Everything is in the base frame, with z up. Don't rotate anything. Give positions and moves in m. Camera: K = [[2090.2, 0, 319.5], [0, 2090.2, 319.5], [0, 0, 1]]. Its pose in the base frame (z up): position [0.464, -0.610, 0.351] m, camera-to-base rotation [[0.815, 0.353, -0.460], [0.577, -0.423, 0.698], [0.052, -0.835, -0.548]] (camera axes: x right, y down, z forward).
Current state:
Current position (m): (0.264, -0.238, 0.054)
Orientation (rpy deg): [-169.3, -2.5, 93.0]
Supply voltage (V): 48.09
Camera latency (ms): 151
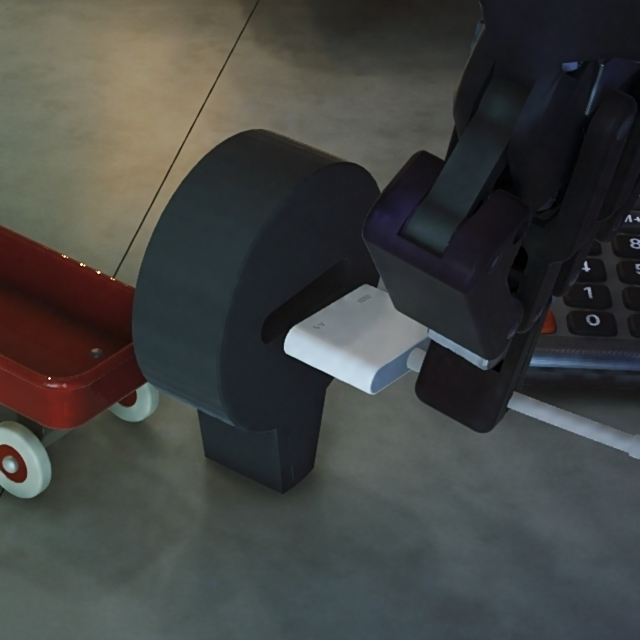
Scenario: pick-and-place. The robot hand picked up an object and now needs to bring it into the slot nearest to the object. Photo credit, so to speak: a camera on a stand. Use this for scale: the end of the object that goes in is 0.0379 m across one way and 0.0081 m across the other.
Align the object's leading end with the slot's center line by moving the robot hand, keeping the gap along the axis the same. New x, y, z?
(0.264, -0.238, 0.056)
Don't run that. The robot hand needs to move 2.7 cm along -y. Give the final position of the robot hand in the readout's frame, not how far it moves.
(0.264, -0.265, 0.054)
